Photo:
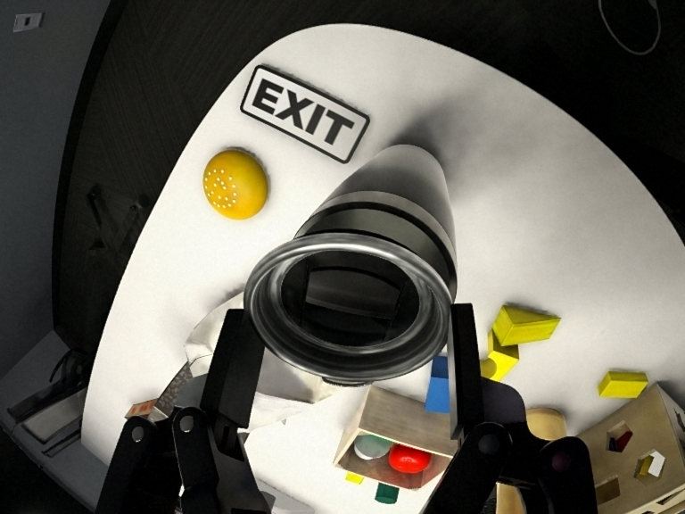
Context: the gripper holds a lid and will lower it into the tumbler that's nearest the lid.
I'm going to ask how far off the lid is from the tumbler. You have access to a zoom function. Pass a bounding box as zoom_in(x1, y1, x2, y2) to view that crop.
zoom_in(230, 170, 520, 460)
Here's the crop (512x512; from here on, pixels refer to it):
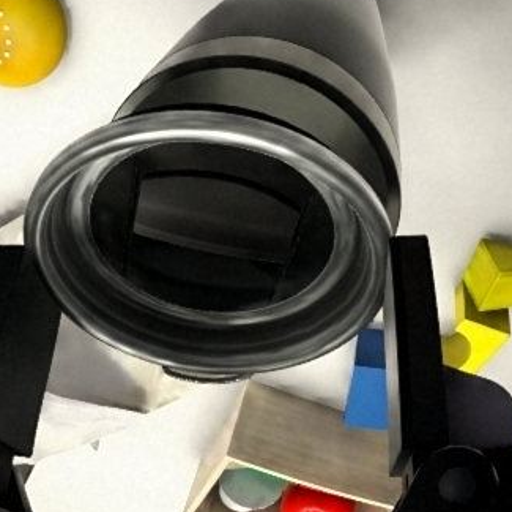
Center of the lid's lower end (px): [210, 233]
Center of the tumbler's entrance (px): [243, 202]
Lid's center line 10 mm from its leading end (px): [205, 271]
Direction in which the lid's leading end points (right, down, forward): [0.12, -0.62, 0.77]
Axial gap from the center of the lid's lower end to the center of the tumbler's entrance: 1.83 cm
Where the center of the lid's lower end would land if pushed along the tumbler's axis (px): [231, 184]
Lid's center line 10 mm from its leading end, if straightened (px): [197, 264]

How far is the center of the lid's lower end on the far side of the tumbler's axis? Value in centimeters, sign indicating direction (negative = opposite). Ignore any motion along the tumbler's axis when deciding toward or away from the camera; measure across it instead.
-0.36

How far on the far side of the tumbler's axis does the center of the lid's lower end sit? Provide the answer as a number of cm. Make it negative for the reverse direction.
-0.36

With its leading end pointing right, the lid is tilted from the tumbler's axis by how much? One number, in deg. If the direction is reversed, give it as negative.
-10

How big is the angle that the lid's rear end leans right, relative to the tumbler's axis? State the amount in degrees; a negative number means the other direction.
10

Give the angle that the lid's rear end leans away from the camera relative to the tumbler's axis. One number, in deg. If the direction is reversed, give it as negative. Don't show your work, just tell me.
6

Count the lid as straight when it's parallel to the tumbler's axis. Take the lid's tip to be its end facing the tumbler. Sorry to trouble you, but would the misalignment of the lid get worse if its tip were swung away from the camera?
No
